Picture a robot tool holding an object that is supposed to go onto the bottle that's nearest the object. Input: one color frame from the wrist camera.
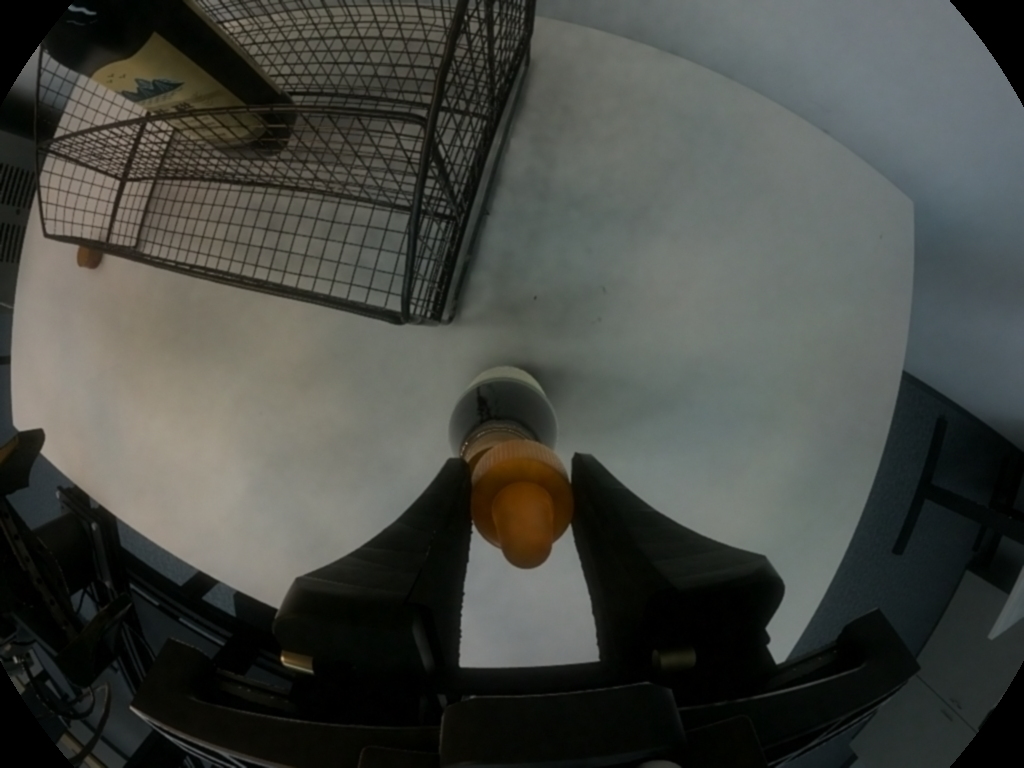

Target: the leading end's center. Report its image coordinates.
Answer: (519, 485)
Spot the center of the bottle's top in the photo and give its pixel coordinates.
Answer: (499, 482)
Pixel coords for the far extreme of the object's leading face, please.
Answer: (519, 528)
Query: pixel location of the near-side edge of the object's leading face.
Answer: (520, 438)
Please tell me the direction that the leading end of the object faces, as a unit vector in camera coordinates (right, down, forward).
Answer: [-0.02, -0.10, 1.00]
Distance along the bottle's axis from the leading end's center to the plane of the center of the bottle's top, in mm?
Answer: 3.9 mm
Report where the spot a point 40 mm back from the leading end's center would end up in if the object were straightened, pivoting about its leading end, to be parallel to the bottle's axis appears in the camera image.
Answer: (523, 546)
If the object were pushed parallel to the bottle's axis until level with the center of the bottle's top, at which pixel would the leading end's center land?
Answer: (519, 481)
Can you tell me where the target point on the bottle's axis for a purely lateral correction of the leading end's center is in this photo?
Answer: (498, 486)
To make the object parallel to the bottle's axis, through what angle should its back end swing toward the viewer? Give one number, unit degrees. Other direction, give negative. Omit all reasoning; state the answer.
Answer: -1
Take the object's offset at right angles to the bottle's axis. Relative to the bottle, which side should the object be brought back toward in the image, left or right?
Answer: Left
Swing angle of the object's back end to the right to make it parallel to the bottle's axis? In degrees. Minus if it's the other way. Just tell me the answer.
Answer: -1
